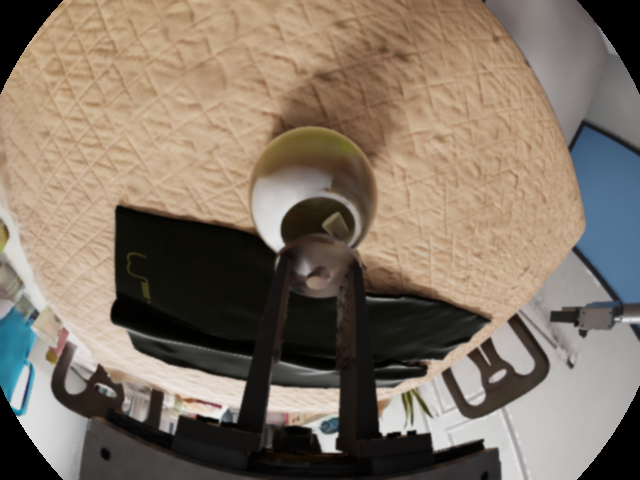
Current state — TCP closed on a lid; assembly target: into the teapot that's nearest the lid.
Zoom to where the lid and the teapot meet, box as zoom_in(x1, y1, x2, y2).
zoom_in(230, 170, 380, 320)
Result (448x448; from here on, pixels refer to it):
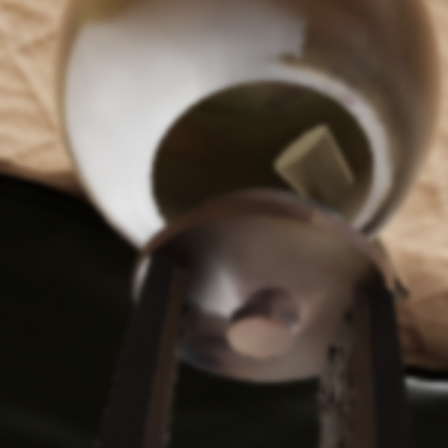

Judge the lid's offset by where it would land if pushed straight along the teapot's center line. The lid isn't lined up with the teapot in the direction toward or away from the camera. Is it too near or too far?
Too far

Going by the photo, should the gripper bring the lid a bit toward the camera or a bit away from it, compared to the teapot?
A bit toward the camera, 15 mm.

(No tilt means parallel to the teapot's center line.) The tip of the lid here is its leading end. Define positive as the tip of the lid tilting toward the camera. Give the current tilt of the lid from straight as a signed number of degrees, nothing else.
4.1

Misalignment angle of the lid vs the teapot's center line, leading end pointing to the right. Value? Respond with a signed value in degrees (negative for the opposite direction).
8.3

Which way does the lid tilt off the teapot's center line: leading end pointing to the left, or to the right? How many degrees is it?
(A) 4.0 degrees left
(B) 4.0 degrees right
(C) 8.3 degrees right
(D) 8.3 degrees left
C
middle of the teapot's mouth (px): (263, 181)
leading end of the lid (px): (264, 262)
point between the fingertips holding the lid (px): (259, 323)
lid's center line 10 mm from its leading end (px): (262, 304)
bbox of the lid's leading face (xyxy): [169, 189, 361, 322]
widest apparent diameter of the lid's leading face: 193 px
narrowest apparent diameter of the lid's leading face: 132 px
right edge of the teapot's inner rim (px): (375, 165)
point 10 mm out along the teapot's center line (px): (269, 216)
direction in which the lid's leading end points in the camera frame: [0.04, -0.67, 0.74]
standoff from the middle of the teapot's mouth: 5 mm
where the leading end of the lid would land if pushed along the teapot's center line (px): (262, 245)
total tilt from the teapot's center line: 9.3 degrees
